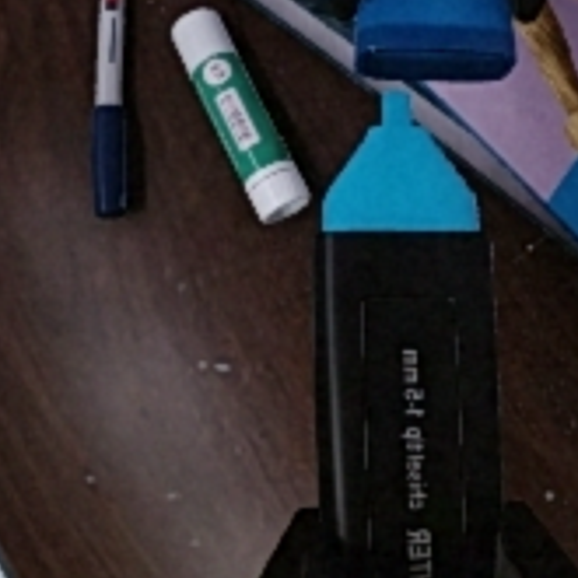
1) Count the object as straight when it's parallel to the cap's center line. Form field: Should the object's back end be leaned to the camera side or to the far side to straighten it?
The back end should be leaned 5° to the far side.

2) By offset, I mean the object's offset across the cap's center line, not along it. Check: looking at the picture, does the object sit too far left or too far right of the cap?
Too far left

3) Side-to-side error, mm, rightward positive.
-6.7 mm
